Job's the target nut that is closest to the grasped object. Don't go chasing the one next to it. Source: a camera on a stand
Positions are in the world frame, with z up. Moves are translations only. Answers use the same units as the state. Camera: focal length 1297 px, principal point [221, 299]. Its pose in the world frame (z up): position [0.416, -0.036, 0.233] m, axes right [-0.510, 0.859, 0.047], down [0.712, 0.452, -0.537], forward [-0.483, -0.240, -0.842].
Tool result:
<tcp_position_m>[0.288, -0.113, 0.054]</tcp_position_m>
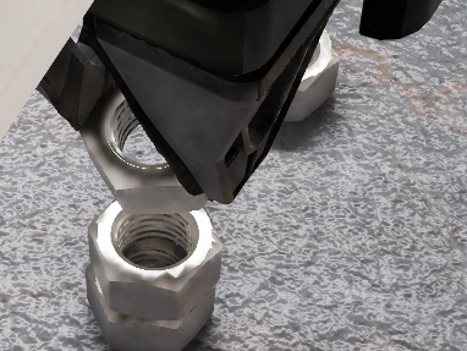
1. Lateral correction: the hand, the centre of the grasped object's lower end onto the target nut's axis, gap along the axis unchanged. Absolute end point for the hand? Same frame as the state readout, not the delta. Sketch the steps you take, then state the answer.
Now at [0.288, -0.113, 0.054]
Move by [0.003, 0.000, 0.000]
x: 0.288 + 0.003 = 0.291
y: -0.113 + 0.000 = -0.113
z: 0.054 + 0.000 = 0.054
=> [0.291, -0.113, 0.054]
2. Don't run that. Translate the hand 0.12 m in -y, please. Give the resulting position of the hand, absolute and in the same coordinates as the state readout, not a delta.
[0.288, -0.233, 0.054]
